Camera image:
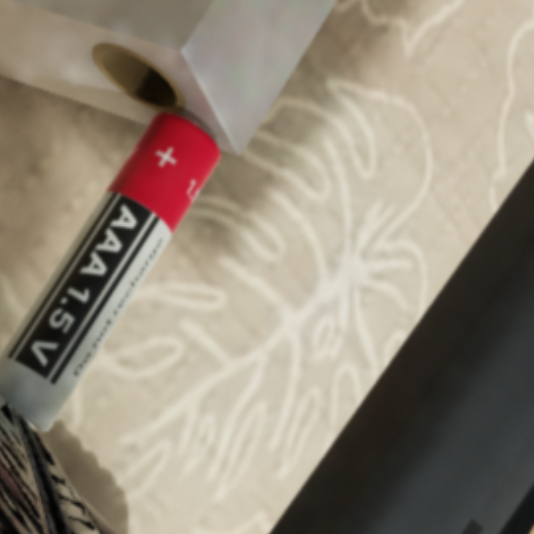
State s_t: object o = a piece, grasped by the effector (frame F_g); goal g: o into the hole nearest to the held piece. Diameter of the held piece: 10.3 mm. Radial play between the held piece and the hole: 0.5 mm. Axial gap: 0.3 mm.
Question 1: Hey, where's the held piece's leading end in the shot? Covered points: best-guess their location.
(193, 128)

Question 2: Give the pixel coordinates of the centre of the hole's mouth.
(138, 78)

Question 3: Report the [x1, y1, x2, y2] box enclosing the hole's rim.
[100, 49, 177, 107]

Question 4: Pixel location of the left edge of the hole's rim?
(101, 54)

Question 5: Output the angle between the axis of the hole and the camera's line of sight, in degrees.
68°

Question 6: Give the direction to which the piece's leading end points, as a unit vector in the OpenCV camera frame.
[0.51, -0.83, 0.22]

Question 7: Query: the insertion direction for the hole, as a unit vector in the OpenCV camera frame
[0.51, -0.83, 0.22]

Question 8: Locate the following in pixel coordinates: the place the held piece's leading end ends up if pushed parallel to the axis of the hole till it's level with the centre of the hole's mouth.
(194, 126)

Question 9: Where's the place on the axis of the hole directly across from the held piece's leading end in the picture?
(137, 81)

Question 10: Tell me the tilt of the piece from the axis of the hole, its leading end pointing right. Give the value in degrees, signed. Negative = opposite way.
0

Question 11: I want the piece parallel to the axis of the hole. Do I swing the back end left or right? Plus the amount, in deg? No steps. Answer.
0°

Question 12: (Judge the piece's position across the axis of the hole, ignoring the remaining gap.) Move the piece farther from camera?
No

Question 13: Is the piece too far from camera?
Yes

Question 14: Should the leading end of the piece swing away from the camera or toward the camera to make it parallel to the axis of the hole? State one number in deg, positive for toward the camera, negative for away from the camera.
0

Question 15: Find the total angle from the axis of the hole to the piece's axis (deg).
0°

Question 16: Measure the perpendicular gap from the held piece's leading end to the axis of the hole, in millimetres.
10 mm
